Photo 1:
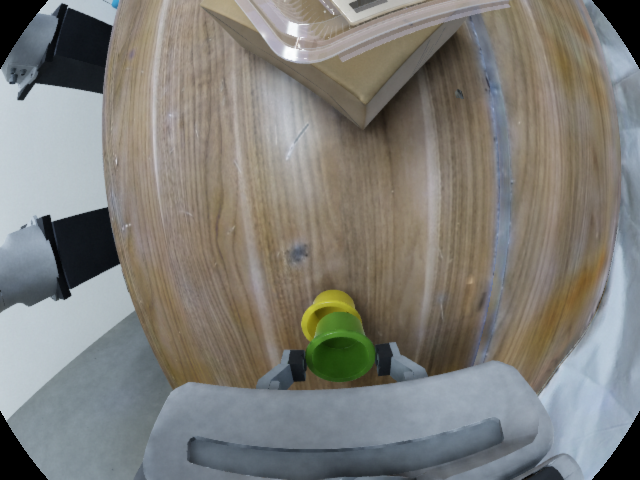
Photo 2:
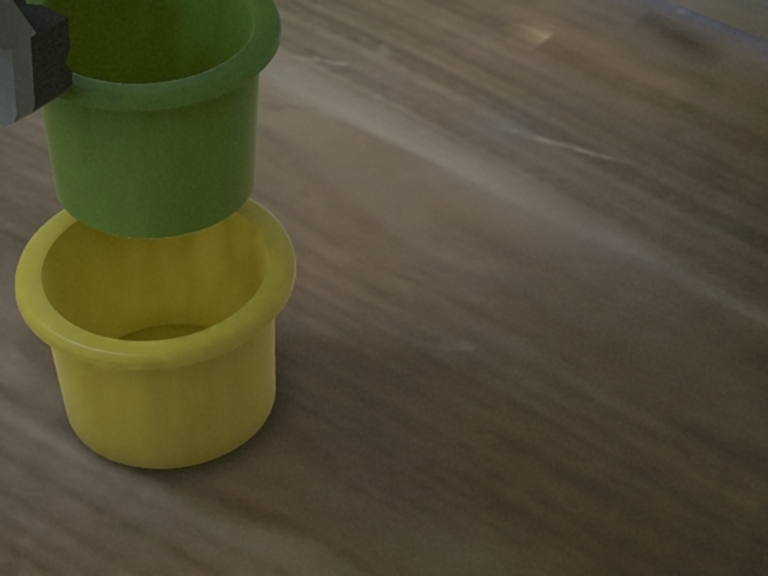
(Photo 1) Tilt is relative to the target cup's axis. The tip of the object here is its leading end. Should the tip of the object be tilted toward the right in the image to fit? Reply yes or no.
yes

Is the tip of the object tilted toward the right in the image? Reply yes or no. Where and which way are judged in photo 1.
no

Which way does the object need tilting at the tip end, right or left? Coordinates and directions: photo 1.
Right

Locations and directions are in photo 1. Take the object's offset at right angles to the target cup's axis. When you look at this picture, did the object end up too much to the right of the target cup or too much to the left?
right

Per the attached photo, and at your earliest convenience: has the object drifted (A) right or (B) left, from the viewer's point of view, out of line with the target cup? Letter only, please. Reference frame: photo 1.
A

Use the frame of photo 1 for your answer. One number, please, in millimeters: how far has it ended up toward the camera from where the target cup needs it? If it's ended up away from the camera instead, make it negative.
+6.6 mm
